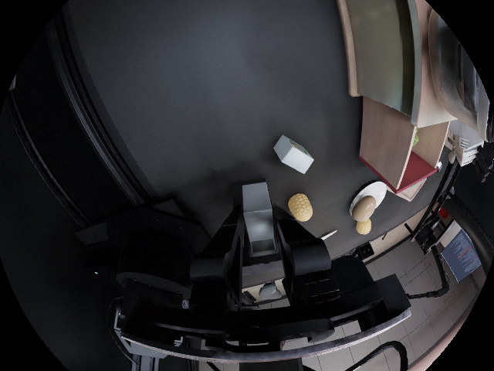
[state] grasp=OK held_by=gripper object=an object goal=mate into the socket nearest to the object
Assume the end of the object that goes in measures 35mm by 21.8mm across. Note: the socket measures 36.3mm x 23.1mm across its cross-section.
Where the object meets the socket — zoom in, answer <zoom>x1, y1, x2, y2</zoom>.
<zoom>210, 170, 320, 280</zoom>
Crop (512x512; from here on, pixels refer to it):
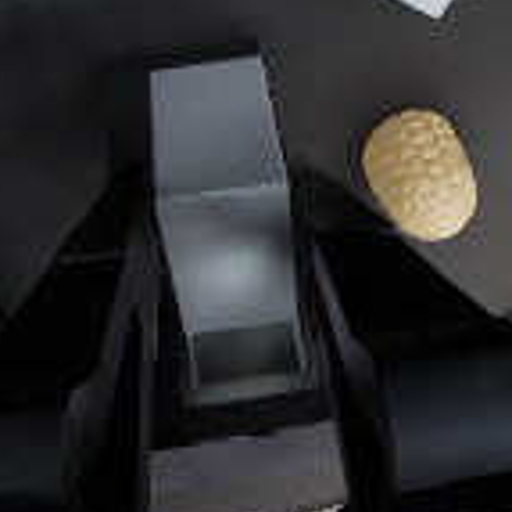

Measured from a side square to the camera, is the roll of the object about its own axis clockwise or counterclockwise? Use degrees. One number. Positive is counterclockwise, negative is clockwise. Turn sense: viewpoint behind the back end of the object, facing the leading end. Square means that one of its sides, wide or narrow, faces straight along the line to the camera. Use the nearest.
-1

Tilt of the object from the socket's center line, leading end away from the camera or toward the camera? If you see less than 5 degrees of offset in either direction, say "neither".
neither

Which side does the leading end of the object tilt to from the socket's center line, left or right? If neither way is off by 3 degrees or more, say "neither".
neither

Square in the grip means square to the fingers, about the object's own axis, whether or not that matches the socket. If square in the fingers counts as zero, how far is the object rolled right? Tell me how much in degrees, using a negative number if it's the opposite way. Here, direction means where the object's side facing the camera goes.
1

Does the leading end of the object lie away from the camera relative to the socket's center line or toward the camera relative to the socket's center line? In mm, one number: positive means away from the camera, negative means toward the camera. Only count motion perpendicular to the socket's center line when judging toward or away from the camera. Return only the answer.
2

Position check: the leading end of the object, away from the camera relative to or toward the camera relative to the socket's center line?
away

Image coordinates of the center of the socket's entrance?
(239, 305)

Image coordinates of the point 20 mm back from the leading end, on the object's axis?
(222, 188)

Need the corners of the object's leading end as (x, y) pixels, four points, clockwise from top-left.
(176, 203), (272, 190), (297, 322), (185, 338)

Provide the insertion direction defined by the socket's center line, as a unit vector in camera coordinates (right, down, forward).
[0.14, 0.78, 0.62]

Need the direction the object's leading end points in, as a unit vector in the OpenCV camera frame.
[0.14, 0.79, 0.59]

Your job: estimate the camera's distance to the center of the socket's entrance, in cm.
17.4 cm

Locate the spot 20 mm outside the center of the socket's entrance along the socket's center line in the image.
(231, 245)

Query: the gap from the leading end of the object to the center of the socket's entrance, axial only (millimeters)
14

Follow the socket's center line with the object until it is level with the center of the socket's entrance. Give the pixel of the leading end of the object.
(237, 299)
